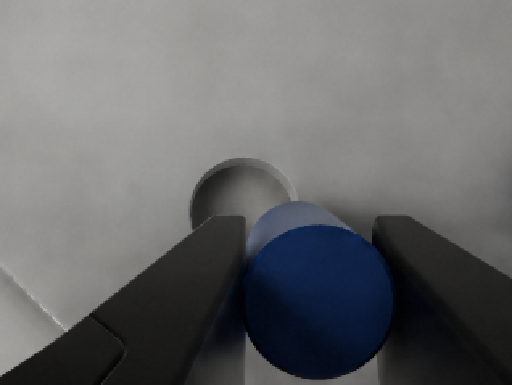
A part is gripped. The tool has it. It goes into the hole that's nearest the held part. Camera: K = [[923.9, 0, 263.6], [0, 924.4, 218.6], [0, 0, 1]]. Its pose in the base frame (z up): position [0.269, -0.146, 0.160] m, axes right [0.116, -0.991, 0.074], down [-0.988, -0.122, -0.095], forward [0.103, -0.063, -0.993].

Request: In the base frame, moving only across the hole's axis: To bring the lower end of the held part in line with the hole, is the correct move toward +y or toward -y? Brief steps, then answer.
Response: Move to the right ≈ -8.0 mm, along [0.12, -0.99, 0.00]
Move toward the bottom of the picture ≈ -6.7 mm, along [-0.99, -0.12, 0.00]
y: -8.0 × -0.99 + -6.7 × -0.12 = 8.7 mm
Answer: +y

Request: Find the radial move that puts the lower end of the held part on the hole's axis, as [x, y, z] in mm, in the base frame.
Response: [5.7, 8.7, 0.0]

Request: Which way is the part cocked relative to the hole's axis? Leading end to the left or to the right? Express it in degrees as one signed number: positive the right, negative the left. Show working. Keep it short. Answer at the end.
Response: Leading end at [297, 252]
30 mm back along its center line: [308, 278]
If it were straight, that would be at [324, 238]
The difference has a component of 16.0 px to the left
At about 8.12 px/mm, that's 16.0 / 8.12 = 2.0 mm
Its top leans asin(2.0 / 30) = 4° that way, so its leading end points to the right
Answer: 4

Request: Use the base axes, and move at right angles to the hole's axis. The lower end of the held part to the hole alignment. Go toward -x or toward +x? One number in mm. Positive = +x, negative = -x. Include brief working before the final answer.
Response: Move to the right ≈ -8.0 mm, along [0.12, -0.99, 0.00]
Move toward the bottom of the picture ≈ -6.7 mm, along [-0.99, -0.12, 0.00]
x: -8.0 × 0.12 + -6.7 × -0.99 = 5.7 mm
Answer: 5.7

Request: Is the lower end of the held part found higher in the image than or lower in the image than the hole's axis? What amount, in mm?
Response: 6.7 mm lower

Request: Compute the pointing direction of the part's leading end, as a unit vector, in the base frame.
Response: [0.17, -0.05, -0.98]

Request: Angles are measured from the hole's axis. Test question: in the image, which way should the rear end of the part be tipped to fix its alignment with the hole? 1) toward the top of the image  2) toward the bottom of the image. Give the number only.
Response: 1

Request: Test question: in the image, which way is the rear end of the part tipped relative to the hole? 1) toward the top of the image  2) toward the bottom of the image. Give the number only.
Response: 2
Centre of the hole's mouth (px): [244, 211]
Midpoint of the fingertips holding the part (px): [298, 256]
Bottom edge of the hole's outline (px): [244, 266]
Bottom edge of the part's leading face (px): [297, 304]

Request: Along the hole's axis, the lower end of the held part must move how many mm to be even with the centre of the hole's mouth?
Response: Can't tell exactly from nearly end-on: probably 0 to 16 mm. A look from the side would help.
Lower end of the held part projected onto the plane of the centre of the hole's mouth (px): [295, 254]
